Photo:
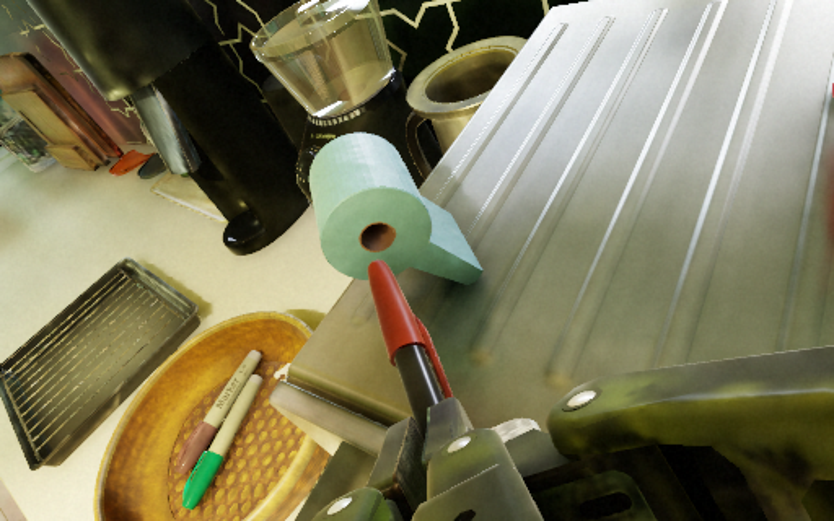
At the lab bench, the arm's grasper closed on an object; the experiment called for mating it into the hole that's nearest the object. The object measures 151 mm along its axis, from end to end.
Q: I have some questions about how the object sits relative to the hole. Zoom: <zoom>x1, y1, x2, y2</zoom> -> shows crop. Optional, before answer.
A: <zoom>300, 180, 470, 350</zoom>
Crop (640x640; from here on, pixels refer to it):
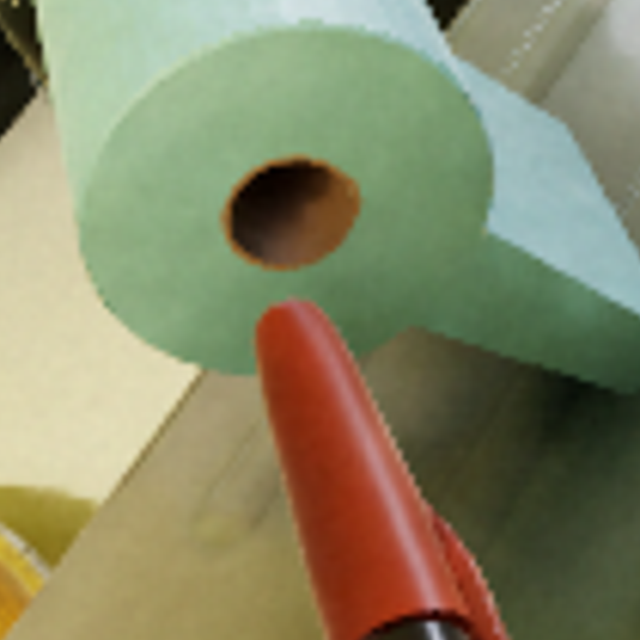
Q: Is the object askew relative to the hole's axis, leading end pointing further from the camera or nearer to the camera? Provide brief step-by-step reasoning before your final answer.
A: If it were straight, the object would be seen about 40° from end-on
It's seen about 44° from end-on
Its rear end leans 44 - 40 = 4° further from the camera, so its leading end points nearer to the camera
Answer: Nearer
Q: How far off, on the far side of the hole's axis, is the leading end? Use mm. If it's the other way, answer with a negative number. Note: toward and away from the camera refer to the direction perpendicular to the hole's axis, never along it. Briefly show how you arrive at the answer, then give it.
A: Leading end at (289, 325), hole at (292, 213)
Gap along the axis ≈ 12.8 mm
Pushed straight in, it lands at (262, 239)
Its miss has a component of 15.2 px further from the camera
Scale that way ≈ 8.81 px/mm
Offset = 15.2 / 8.81 = 1.7 mm
Answer: 1.7
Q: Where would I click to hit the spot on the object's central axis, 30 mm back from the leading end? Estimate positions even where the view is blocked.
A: (383, 588)
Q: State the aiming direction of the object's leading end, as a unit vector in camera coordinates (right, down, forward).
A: [-0.29, -0.65, 0.70]
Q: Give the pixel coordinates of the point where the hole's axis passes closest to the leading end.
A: (320, 298)
